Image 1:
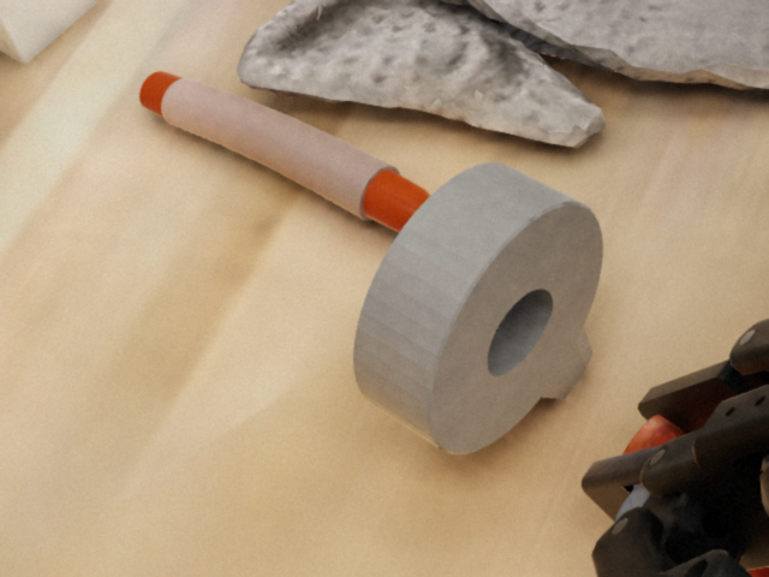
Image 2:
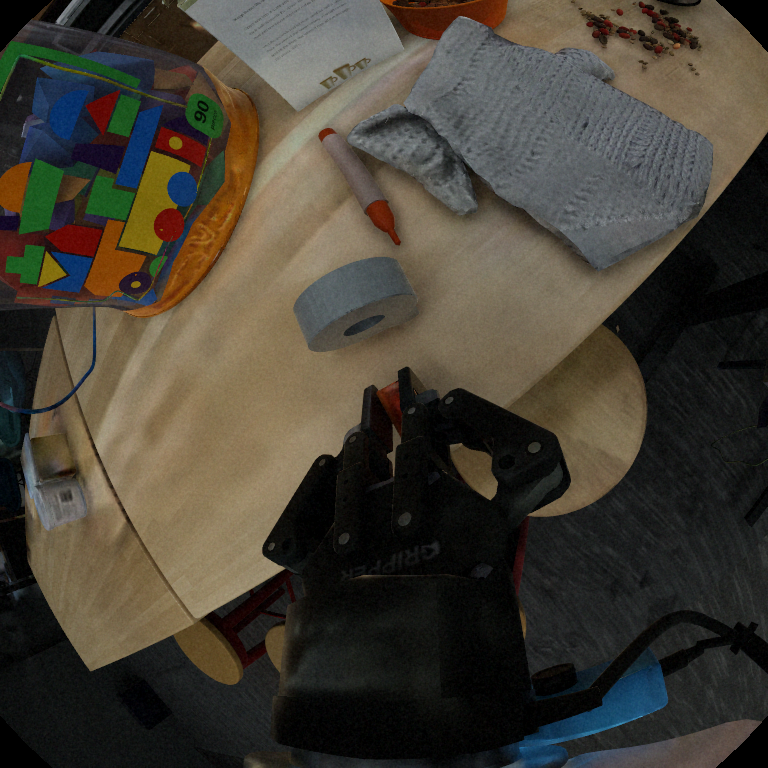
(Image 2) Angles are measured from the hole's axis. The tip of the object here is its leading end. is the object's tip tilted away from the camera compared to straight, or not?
no

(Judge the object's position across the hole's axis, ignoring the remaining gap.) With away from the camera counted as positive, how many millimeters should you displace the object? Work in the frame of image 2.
-14.1 mm

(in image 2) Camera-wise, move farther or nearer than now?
Nearer

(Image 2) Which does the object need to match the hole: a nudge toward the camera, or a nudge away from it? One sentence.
It needs a nudge toward the camera.

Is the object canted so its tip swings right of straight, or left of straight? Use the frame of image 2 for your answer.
Left

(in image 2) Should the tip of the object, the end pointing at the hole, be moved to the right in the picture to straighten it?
Yes
